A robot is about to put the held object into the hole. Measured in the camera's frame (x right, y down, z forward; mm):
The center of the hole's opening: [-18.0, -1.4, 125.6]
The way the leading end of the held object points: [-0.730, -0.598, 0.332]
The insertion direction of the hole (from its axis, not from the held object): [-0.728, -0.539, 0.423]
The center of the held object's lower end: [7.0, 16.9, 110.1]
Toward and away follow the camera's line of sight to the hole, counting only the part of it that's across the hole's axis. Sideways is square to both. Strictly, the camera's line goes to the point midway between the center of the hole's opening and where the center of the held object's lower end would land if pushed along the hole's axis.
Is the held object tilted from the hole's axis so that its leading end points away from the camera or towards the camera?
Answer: Towards
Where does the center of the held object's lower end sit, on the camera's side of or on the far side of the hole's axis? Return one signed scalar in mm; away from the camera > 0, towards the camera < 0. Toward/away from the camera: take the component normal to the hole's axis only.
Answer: -1
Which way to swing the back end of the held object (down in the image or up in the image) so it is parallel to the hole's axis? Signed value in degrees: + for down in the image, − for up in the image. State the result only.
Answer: -2.2
